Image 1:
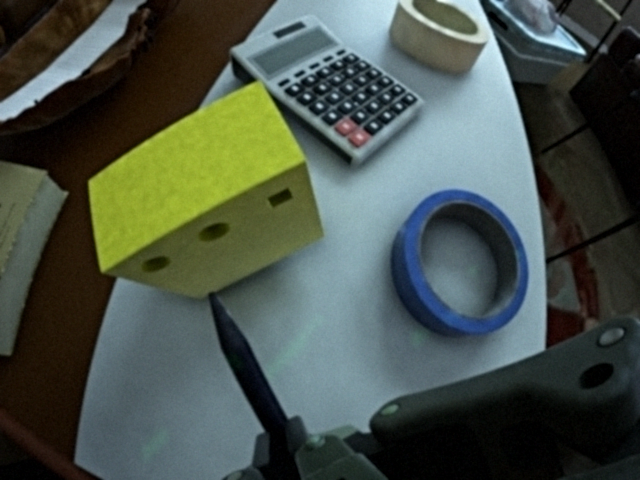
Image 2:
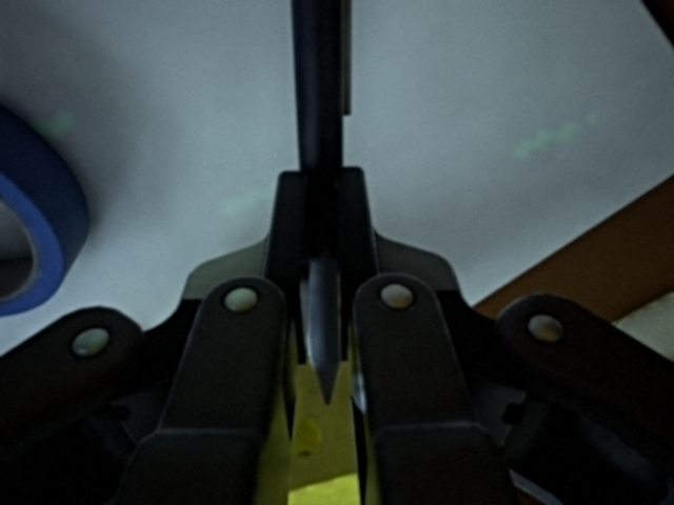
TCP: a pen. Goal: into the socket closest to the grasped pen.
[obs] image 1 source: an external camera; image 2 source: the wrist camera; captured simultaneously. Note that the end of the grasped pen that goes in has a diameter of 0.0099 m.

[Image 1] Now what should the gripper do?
Swing the pen's back end 13.8° closer to the camera, pivoting on its leading end. Move the pen 8.6 mm right and 2.6 mm closer to the camera. Then push it straight in.
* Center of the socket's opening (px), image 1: (214,232)
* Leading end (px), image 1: (210,292)
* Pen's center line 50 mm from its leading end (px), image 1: (272,418)
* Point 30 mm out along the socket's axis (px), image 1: (245,310)
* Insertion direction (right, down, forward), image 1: [-0.44, -0.85, 0.28]
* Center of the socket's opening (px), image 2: (302,436)
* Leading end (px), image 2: (327,401)
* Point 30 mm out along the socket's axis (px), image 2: (296,389)
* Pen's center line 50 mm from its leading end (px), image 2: (323,258)
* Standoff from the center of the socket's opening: 19.3 mm
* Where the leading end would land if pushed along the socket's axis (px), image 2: (328,430)
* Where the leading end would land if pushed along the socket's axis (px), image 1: (192,243)
